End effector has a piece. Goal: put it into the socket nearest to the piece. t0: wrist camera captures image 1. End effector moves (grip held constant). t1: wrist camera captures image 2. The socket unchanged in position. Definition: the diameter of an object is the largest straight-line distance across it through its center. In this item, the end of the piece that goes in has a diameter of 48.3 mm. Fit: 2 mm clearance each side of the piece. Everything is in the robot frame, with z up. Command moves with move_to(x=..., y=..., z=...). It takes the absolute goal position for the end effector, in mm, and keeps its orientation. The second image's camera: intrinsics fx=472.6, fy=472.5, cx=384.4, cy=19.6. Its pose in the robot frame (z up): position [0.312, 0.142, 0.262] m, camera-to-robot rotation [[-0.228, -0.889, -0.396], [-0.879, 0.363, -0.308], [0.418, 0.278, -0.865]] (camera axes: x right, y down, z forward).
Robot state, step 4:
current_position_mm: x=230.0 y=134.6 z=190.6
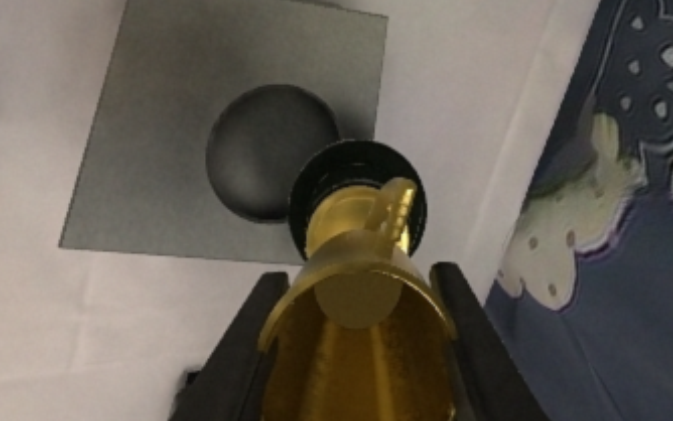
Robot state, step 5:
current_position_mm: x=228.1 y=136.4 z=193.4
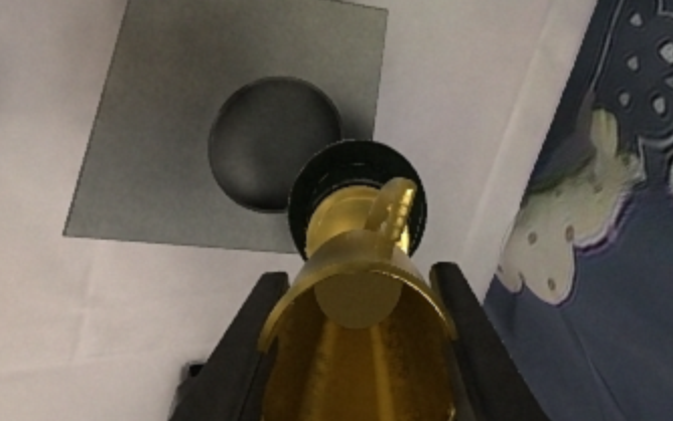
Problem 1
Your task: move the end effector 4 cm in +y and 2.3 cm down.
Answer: move_to(x=228.1, y=176.4, z=170.4)
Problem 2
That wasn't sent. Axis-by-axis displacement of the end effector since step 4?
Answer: x=-1.9 y=1.8 z=2.8
